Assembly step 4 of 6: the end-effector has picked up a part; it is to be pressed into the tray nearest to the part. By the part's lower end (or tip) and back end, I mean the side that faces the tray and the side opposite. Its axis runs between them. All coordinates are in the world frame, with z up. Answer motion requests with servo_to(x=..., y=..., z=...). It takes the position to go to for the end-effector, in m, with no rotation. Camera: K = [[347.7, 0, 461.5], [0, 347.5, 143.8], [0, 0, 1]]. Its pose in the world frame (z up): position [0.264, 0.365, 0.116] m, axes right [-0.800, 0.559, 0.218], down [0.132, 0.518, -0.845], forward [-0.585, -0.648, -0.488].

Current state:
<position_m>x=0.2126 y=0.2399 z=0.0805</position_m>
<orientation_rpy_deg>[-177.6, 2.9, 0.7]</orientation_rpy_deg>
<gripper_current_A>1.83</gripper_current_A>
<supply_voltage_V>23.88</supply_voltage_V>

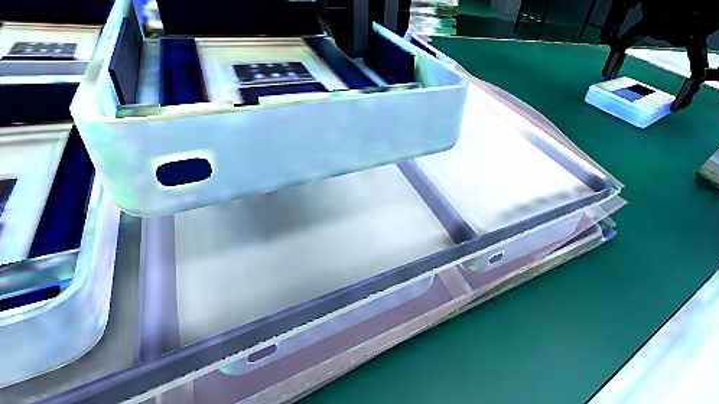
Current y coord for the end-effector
0.2399 m
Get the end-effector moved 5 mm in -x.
servo_to(x=0.2076, y=0.2399, z=0.0805)
